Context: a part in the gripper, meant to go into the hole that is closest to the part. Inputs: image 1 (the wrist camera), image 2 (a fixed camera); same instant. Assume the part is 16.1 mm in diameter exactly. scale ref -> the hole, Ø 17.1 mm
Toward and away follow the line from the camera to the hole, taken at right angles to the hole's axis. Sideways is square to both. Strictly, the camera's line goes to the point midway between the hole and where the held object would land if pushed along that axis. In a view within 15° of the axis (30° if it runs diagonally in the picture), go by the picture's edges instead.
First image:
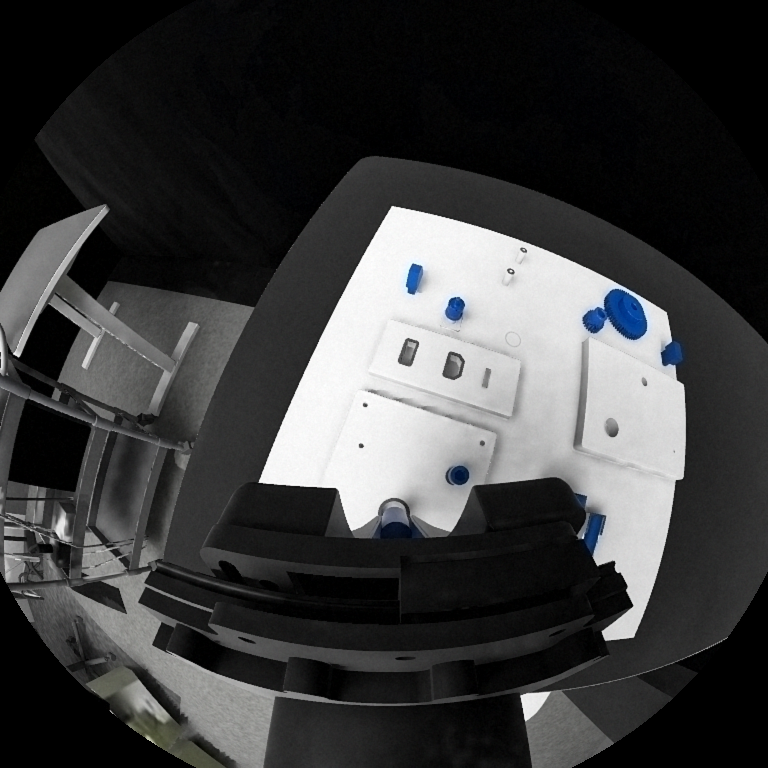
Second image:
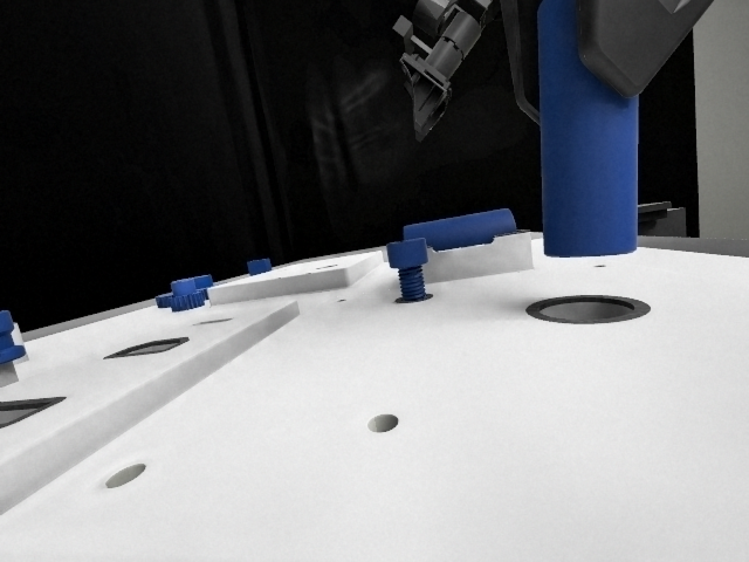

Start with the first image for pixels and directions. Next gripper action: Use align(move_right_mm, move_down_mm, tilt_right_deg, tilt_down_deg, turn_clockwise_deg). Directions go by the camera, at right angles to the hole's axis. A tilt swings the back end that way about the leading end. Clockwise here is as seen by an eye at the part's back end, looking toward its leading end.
align(-0.4, -2.4, 0, -5, 0)
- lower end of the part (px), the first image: (394, 518)
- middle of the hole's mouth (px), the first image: (394, 513)
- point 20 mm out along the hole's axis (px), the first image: (394, 516)
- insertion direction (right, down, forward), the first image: [0.03, 0.34, 0.94]
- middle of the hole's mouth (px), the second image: (582, 307)
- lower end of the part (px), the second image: (587, 253)
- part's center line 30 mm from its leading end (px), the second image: (585, 102)
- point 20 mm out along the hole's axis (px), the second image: (574, 212)
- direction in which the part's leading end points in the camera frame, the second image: [0.09, 0.99, 0.12]
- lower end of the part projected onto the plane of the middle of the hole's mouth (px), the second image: (591, 305)
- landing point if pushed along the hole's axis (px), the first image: (394, 516)

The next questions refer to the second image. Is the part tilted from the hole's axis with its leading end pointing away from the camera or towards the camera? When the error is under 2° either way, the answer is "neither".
towards

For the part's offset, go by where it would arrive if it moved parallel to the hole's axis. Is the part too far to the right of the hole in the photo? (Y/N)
Y

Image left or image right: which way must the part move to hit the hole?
Image left
